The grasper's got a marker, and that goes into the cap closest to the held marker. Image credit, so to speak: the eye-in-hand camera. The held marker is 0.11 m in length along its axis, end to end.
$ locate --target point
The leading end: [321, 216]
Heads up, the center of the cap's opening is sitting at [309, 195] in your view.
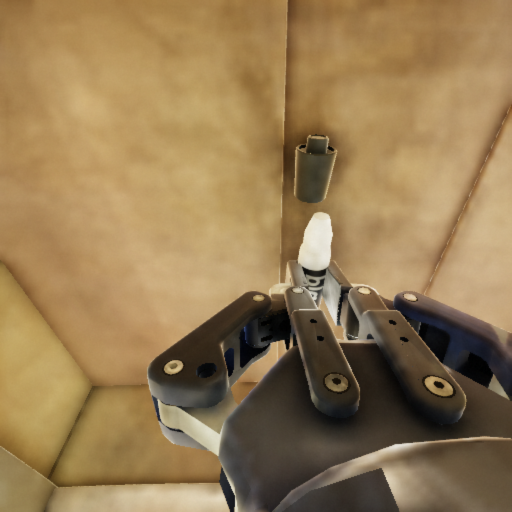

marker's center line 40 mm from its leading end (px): [310, 276]
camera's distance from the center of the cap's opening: 14.4 cm
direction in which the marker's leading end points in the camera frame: [0.02, -0.80, -0.61]
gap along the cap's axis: 8.9 mm
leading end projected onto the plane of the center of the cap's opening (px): [324, 199]
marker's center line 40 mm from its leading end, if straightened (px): [310, 276]
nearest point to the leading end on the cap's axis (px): [307, 211]
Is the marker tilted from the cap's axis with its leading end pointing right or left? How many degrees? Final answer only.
0°
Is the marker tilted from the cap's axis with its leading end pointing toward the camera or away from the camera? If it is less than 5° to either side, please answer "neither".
neither
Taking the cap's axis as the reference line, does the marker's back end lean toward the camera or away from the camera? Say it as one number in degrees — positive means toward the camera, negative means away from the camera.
0
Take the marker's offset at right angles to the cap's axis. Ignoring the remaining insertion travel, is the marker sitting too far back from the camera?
No.
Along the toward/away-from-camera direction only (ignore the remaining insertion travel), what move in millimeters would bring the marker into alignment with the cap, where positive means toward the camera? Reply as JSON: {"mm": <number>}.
{"mm": -2.7}
